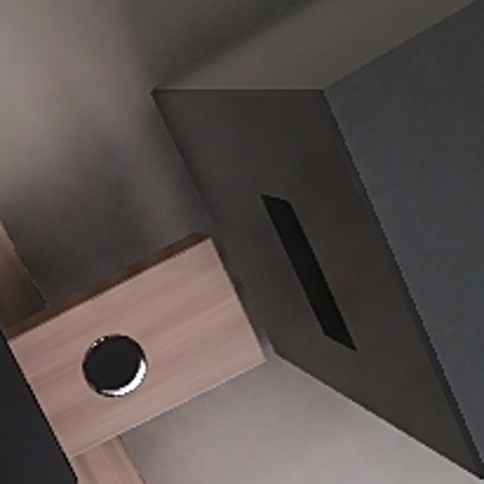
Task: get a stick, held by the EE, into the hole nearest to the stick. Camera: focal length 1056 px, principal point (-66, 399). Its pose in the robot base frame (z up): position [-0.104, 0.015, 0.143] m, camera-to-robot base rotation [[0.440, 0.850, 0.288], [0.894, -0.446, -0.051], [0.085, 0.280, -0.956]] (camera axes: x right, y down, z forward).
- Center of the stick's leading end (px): (232, 294)
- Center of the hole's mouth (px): (308, 272)
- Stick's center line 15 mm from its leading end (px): (124, 350)
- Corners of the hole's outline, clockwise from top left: (259, 193), (290, 201), (359, 352), (325, 335)
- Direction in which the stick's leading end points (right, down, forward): [0.89, -0.45, -0.10]
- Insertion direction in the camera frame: [0.87, -0.50, -0.07]
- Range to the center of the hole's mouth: 12.7 cm
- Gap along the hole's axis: 5.6 mm
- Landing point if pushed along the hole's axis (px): (272, 272)
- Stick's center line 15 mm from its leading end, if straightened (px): (127, 354)
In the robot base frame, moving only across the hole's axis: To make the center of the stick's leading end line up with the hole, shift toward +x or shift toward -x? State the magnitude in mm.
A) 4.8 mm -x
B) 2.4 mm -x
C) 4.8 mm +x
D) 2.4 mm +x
B
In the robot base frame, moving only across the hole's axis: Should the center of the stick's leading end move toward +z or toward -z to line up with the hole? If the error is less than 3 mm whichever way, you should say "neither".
+z
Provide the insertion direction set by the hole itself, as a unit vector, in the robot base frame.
[-0.06, 1.00, 0.00]
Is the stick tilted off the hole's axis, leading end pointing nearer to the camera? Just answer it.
Yes
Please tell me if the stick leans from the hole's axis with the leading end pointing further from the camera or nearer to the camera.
Nearer
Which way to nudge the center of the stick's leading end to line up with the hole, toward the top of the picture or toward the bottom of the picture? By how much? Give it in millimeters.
2.1 mm down
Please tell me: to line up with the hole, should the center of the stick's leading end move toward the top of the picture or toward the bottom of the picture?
Down
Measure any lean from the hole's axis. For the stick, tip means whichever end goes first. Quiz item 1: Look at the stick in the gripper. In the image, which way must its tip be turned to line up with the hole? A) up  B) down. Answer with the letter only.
A
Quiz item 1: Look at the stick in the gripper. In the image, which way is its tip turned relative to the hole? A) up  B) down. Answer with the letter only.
B
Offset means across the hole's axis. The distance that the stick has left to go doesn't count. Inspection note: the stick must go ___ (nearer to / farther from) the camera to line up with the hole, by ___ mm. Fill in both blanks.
Nearer to, 12.8 mm
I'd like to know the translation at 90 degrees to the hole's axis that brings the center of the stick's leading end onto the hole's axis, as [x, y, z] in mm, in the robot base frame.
[-2.4, -0.1, 12.8]
